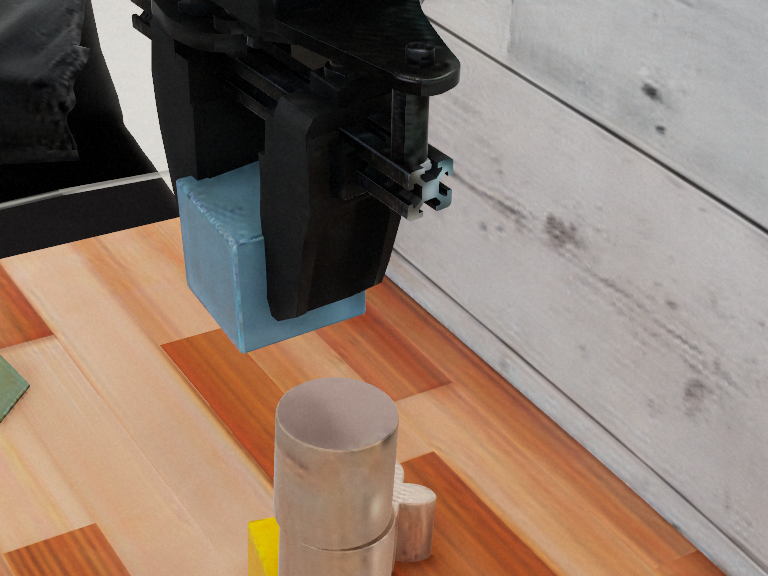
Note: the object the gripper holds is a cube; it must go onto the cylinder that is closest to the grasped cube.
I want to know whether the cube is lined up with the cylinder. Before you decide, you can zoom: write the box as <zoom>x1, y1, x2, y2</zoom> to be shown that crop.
<zoom>40, 156, 460, 576</zoom>
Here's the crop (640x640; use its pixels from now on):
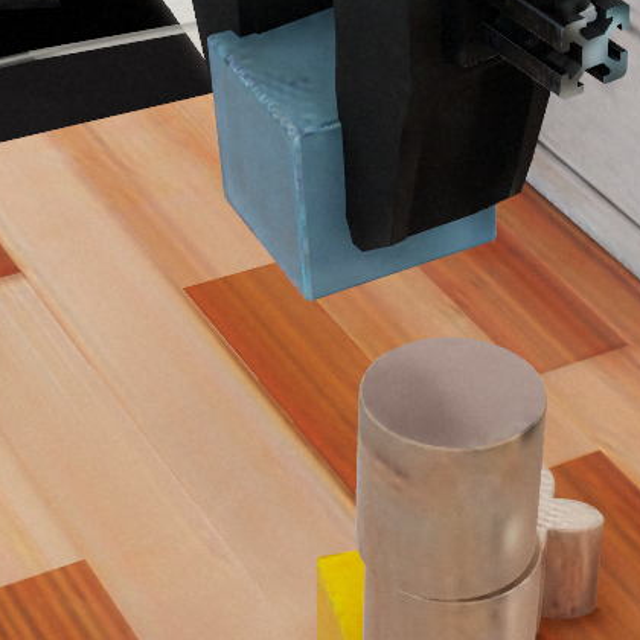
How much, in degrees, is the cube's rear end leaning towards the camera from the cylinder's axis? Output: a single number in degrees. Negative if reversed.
3.4
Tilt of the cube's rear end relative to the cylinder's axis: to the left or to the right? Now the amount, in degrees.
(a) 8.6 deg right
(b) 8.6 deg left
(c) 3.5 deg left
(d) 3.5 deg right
c
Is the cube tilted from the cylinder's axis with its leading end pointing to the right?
yes
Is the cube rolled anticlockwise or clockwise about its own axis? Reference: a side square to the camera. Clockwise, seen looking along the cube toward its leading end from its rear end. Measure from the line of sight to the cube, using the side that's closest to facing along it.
anticlockwise
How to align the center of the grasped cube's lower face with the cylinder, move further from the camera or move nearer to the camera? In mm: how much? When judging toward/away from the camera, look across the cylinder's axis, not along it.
further, 4.1 mm
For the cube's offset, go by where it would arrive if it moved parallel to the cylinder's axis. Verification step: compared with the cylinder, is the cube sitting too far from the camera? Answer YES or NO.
NO
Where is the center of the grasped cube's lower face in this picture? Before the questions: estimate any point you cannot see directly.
(358, 220)
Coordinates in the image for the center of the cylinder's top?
(453, 390)
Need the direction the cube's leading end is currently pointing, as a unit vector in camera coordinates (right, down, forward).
[0.00, 0.81, 0.58]
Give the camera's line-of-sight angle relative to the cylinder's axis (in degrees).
53.1 deg
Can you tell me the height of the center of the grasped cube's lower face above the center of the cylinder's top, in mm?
33.2 mm
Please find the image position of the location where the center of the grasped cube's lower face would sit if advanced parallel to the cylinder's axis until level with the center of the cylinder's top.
(354, 403)
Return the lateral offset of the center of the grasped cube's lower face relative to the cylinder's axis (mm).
15.7 mm
